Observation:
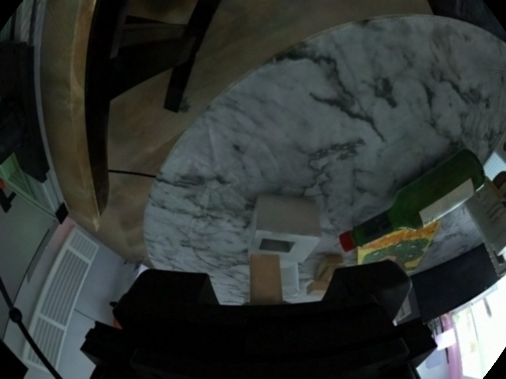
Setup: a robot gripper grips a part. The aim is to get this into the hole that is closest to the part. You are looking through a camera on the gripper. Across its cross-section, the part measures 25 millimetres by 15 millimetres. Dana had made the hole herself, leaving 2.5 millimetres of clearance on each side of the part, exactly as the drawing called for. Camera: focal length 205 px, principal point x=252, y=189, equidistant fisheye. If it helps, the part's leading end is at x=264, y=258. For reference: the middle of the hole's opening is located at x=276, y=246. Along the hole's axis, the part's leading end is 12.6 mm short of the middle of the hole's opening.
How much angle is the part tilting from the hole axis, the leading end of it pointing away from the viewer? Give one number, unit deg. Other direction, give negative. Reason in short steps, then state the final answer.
If it were straight, the part would be seen about 62° from end-on
It's seen about 60° from end-on
Its rear end leans 62 - 60 = 2° toward the viewer, so its leading end points away from the viewer
Answer: 2
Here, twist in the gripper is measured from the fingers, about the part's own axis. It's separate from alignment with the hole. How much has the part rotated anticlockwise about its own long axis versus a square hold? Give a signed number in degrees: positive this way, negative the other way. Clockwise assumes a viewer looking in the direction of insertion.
-7
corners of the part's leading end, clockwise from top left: x=250, y=253, x=279, y=254, x=276, y=262, x=249, y=261
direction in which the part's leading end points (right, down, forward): [0.01, -0.65, 0.76]
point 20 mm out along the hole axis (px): x=276, y=265
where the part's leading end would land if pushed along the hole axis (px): x=264, y=246
